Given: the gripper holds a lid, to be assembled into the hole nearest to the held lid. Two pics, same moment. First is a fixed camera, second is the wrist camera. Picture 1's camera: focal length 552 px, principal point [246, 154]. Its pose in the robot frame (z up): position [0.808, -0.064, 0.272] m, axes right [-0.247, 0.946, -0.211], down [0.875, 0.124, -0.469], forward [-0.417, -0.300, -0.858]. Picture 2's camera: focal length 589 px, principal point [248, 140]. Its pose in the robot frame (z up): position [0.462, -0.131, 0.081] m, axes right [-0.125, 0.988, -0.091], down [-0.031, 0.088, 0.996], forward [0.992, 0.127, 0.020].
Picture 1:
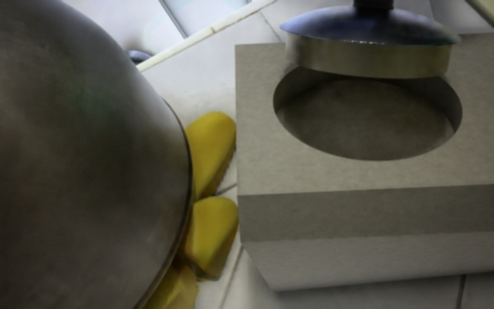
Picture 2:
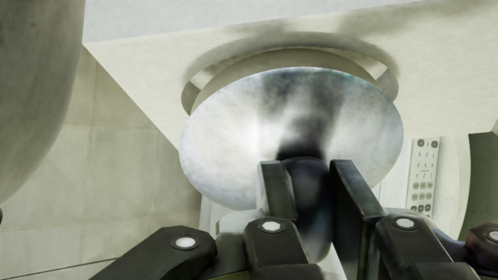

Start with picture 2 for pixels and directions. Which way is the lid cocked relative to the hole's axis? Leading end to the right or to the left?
Left

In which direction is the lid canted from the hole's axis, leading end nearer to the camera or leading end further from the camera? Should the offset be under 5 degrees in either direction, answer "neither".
Further

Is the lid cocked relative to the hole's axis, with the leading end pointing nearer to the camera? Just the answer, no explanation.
No

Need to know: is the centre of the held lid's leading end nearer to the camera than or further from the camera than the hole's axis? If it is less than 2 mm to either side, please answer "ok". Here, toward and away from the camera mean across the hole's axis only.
Nearer

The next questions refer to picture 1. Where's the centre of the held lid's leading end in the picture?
[364, 61]

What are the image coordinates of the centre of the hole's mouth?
[365, 100]

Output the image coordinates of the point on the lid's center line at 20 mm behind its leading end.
[370, 13]

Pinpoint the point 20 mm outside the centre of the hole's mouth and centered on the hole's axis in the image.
[370, 59]

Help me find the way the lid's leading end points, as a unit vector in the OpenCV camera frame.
[-0.05, 0.94, 0.34]

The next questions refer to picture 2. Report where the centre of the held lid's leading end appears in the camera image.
[287, 124]

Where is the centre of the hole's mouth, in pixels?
[288, 100]

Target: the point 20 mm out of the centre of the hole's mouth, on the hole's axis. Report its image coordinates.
[291, 151]

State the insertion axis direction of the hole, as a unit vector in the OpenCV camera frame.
[-0.03, -0.93, 0.36]

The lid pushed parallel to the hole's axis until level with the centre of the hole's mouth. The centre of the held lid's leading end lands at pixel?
[285, 89]

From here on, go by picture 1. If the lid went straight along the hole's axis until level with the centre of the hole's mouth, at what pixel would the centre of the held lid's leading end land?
[361, 88]
